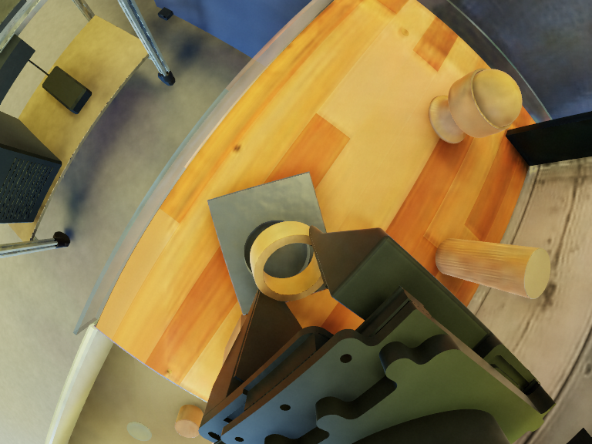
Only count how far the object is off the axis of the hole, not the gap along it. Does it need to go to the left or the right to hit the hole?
left
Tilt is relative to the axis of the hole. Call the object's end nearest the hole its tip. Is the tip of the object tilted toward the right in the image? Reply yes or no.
no
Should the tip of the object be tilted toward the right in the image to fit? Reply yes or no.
yes
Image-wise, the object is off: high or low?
High
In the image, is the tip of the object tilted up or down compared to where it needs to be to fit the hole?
up
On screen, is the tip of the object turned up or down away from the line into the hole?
up
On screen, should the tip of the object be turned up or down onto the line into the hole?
down
